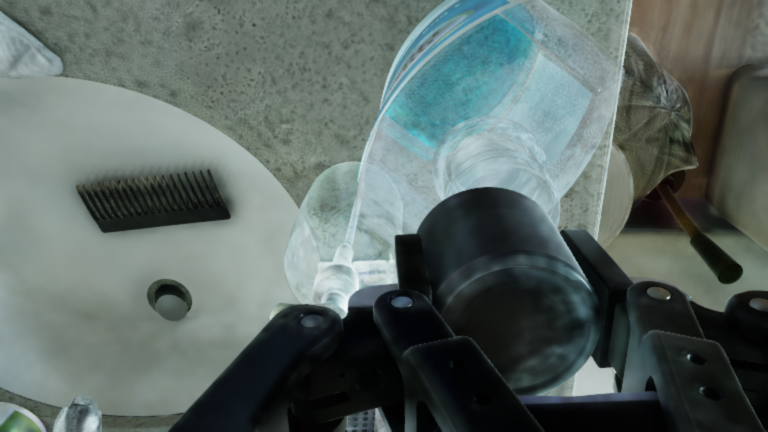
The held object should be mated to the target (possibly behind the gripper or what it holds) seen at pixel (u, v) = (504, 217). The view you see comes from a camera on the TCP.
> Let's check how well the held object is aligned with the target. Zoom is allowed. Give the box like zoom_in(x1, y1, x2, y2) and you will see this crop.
zoom_in(310, 130, 590, 410)
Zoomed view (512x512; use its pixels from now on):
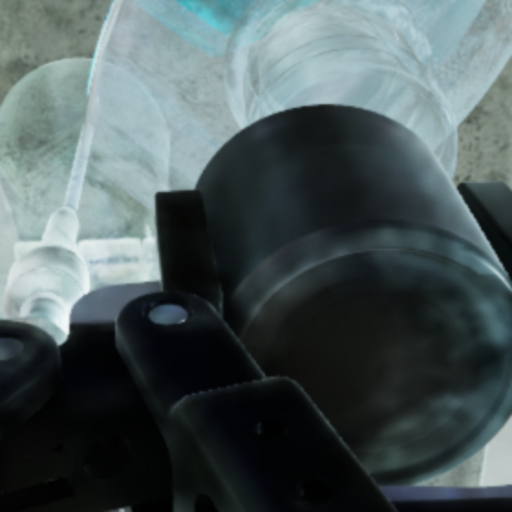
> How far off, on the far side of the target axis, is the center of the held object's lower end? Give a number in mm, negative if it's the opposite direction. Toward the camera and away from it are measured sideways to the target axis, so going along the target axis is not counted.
3
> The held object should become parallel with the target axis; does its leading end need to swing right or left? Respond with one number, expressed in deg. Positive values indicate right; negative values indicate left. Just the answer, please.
4
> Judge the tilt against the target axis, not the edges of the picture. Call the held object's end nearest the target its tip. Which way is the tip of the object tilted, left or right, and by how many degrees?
Left, 4 degrees
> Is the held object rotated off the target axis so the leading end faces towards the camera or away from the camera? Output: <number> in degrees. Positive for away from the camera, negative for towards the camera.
0
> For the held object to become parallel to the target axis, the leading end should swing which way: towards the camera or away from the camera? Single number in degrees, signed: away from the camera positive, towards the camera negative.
0
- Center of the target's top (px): (355, 159)
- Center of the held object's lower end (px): (319, 223)
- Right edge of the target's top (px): (457, 132)
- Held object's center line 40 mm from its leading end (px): (372, 361)
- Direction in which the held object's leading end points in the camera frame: [-0.01, -0.38, 0.92]
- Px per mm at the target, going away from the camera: 5.3
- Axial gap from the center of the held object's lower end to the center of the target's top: 14 mm
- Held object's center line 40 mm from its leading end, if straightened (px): (352, 368)
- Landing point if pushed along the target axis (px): (310, 185)
